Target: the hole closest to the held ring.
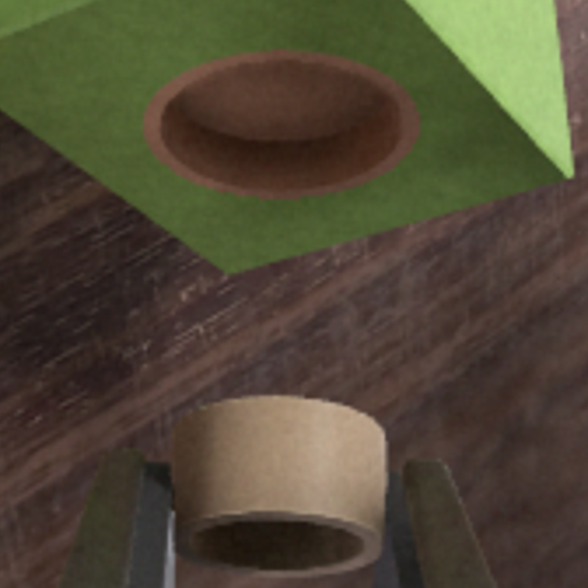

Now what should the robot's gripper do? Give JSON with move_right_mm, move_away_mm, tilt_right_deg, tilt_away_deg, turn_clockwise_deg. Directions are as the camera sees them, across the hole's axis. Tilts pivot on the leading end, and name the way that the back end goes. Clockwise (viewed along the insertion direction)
{"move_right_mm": 0.5, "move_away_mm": -1.6, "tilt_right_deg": 1, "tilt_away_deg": -1, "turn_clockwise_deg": 0}

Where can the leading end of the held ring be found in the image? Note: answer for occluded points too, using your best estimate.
[278, 435]

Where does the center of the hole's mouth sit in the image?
[280, 129]

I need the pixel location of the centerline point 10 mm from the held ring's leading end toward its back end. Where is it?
[277, 536]

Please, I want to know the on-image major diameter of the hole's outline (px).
243

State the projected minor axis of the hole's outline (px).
130

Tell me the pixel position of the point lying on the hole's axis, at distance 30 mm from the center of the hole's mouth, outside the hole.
[282, 391]

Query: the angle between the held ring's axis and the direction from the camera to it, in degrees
70

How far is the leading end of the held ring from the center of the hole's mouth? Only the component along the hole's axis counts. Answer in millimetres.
33.8 mm

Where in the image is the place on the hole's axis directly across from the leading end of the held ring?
[283, 428]

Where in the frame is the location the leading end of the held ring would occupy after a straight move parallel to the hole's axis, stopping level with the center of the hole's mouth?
[276, 137]
